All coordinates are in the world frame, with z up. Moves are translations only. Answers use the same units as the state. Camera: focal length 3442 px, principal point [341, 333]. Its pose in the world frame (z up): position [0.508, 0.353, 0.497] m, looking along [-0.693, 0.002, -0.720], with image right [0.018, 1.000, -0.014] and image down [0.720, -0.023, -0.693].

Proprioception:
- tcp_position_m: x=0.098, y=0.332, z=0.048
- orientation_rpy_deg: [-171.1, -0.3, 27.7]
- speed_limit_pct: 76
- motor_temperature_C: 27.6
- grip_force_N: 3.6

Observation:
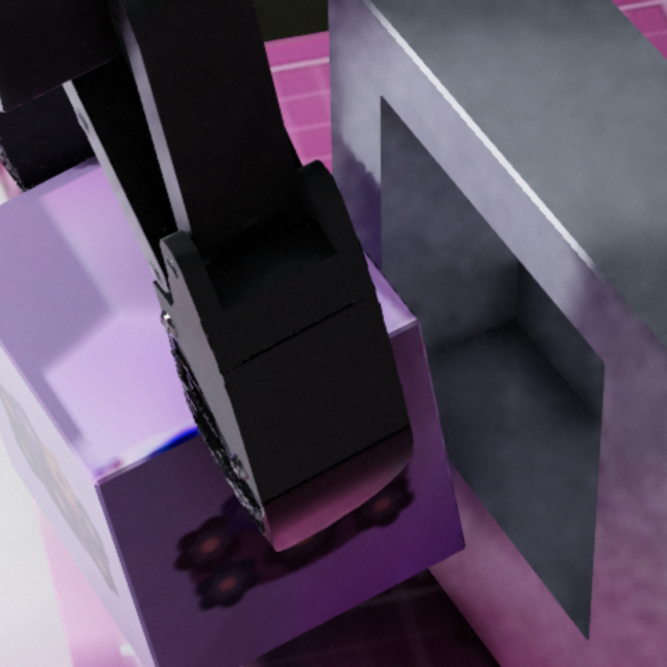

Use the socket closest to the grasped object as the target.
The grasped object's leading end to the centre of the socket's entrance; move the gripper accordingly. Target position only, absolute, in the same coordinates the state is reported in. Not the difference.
x=0.123, y=0.354, z=0.060
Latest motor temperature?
27.6 C
